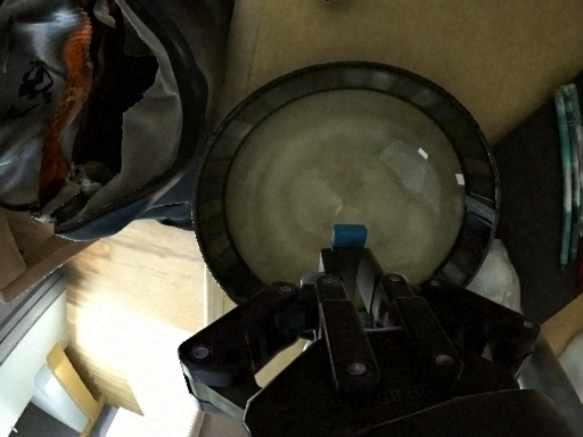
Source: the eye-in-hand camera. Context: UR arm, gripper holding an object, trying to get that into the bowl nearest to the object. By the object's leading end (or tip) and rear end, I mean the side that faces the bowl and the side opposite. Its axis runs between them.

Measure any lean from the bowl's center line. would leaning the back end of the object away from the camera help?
no
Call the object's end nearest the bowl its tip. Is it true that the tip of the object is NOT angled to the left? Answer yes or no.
no
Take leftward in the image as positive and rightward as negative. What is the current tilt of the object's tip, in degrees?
3.3°
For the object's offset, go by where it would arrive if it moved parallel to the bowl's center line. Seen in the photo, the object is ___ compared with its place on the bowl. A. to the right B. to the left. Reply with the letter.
B
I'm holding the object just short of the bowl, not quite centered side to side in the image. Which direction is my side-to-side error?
Leftward.
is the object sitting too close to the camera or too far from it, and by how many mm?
too far from the camera, 19.4 mm
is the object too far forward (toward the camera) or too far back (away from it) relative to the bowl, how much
too far back, 19.4 mm
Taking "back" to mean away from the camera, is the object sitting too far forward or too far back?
too far back
